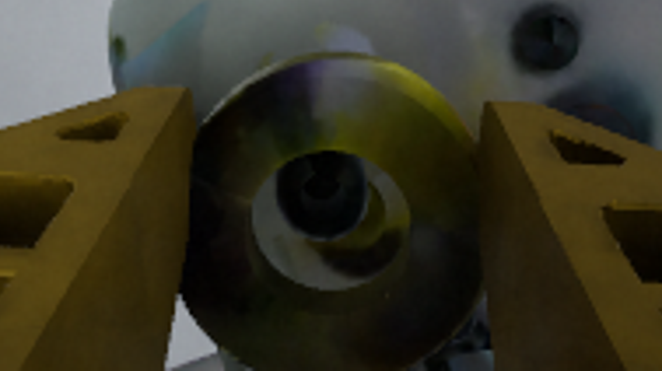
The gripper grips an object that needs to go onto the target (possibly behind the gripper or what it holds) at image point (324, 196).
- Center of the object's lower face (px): [327, 209]

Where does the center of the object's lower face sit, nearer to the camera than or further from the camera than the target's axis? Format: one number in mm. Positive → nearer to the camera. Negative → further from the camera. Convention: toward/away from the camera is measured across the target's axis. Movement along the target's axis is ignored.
+0.2
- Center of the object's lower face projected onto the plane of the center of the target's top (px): [325, 194]

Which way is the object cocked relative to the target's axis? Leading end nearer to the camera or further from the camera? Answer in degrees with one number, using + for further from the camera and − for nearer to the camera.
-2
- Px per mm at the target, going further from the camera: 8.5
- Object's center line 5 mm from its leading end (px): [325, 230]
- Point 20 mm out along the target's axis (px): [335, 280]
